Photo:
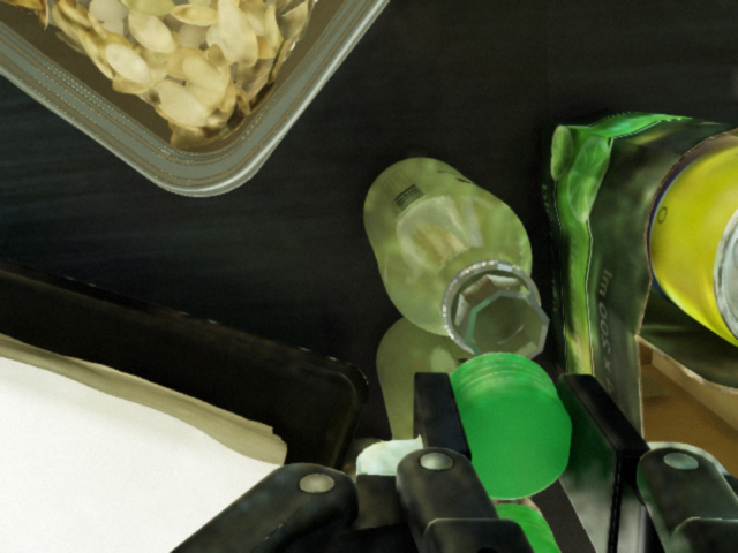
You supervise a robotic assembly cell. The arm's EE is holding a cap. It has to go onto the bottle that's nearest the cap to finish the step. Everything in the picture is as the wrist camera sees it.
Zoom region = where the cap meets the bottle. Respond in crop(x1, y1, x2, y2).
crop(340, 210, 650, 520)
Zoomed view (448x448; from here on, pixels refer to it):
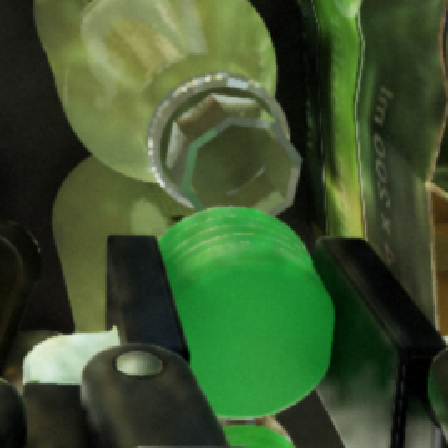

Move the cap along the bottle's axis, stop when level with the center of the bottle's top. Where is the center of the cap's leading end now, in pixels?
[196, 231]

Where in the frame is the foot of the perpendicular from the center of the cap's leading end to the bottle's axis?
[275, 218]

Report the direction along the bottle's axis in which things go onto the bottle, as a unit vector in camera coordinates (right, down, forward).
[-0.07, -0.25, 0.97]

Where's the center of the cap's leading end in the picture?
[224, 281]

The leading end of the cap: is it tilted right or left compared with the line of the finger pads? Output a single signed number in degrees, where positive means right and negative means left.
0

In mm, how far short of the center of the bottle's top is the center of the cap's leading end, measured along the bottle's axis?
21 mm

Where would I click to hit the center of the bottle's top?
[241, 174]

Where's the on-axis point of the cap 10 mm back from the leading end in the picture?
[236, 313]

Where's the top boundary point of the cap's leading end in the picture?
[228, 202]

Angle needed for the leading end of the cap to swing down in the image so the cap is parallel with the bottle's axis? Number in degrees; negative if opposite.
3

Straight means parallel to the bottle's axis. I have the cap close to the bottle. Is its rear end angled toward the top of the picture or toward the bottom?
Bottom

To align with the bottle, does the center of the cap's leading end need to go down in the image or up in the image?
Up

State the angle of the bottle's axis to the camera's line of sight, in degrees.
23

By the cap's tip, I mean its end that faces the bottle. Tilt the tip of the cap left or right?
Left

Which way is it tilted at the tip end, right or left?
right

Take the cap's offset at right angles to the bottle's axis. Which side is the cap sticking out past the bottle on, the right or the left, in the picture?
left

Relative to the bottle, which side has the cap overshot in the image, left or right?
Left
